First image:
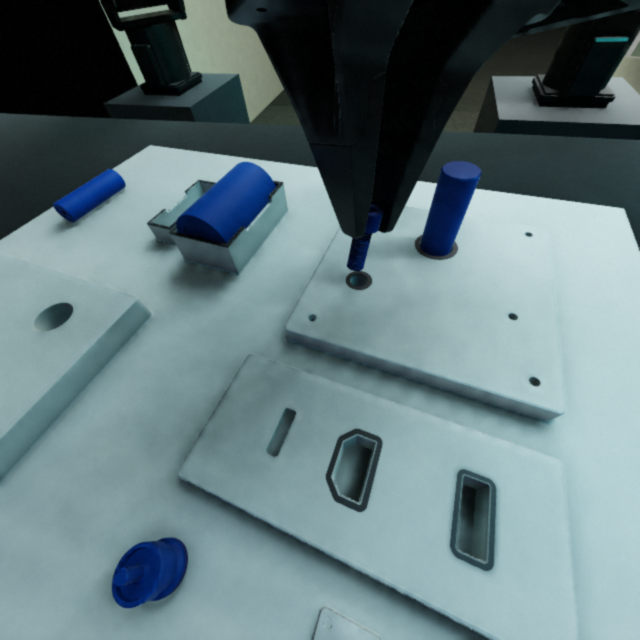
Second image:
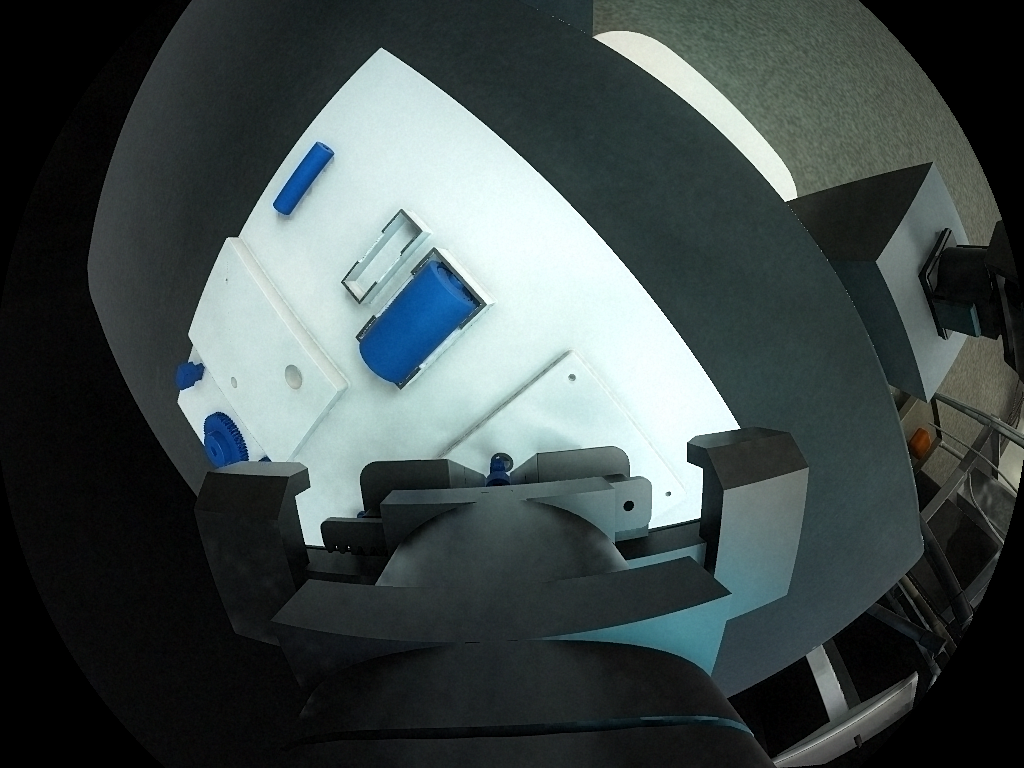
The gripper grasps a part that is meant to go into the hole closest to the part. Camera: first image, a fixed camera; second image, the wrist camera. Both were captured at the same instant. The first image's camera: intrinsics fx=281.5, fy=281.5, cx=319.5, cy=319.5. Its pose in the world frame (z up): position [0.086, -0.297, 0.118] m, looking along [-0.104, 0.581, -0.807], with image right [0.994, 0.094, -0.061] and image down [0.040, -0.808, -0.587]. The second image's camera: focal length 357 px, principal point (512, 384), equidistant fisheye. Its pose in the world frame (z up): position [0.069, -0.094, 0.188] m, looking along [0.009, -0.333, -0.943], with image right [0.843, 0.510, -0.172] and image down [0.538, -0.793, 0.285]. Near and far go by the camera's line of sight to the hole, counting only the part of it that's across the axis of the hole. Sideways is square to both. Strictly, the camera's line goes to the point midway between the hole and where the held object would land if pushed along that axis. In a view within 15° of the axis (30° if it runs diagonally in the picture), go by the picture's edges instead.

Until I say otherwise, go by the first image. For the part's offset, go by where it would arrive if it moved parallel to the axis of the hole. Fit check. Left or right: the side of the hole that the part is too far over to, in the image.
Left

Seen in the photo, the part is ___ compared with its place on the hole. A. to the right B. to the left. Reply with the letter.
B

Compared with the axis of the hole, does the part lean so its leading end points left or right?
Left

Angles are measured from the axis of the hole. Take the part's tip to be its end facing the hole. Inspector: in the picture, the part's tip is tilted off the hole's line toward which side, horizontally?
Left

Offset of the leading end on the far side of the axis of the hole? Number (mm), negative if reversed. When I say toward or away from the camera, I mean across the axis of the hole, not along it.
2

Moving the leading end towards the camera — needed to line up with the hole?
Yes

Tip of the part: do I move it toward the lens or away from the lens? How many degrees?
Away from the lens, 11°
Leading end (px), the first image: (355, 266)
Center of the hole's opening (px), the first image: (358, 280)
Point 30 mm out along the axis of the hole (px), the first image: (362, 229)
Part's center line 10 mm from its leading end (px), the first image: (359, 248)
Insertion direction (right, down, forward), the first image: [0.06, 0.59, 0.81]
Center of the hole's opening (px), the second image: (502, 462)
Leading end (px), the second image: (497, 464)
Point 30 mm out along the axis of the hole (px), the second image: (490, 491)
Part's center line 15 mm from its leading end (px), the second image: (498, 477)
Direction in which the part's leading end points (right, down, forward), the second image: [-0.05, -0.21, 0.98]
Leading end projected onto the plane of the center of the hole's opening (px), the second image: (500, 458)
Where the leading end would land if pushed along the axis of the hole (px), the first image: (354, 277)

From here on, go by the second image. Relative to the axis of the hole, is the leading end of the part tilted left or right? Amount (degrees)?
10° left

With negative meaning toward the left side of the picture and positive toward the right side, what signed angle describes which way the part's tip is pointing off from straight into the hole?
-10°
